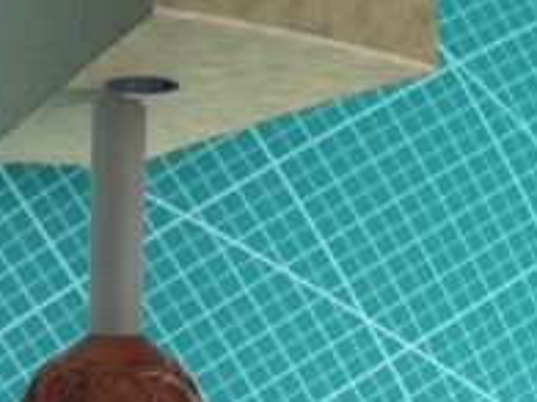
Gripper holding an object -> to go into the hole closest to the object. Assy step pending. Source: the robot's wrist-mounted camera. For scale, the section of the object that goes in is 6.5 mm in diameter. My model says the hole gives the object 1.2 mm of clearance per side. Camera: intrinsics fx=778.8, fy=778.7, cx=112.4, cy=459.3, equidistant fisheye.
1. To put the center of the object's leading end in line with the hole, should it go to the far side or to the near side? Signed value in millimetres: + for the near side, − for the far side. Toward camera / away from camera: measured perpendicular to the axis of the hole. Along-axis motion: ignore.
2.0

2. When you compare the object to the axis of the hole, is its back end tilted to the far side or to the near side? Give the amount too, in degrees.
3° to the far side

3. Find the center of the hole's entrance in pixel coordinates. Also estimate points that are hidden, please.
(141, 85)

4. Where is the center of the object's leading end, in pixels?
(119, 100)

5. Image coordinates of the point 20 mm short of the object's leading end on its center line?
(116, 263)

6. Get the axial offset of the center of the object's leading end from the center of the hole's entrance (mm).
1.5

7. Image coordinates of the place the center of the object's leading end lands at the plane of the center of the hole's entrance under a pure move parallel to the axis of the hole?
(119, 89)

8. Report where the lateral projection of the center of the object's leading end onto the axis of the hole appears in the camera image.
(141, 97)
